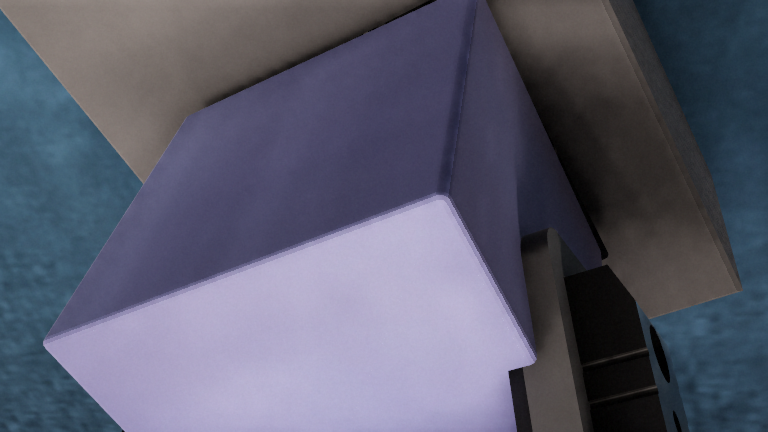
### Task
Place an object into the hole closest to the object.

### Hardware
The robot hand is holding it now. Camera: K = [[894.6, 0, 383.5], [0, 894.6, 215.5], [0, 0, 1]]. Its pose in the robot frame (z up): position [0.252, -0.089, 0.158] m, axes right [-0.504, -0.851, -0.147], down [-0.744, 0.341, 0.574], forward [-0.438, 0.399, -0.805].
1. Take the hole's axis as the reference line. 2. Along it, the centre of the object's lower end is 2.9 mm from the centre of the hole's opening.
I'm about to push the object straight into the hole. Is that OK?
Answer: Not yet. Move the object 3 mm further from the camera. Then slide it straight in.
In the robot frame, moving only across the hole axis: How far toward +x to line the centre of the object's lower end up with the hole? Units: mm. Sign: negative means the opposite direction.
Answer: -3
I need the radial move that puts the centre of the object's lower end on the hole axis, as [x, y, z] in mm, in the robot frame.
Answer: [-2.8, 2.1, 0.0]
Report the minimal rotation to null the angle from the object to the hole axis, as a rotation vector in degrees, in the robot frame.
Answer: [0, 1, 0]
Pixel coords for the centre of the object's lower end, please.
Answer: [401, 186]
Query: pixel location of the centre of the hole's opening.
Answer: [401, 194]
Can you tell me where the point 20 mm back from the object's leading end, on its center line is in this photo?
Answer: [384, 263]
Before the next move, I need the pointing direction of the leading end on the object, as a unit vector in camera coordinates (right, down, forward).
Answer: [0.14, -0.58, 0.80]
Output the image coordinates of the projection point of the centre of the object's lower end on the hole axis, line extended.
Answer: [399, 203]
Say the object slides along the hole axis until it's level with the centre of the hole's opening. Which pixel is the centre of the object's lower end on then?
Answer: [403, 176]
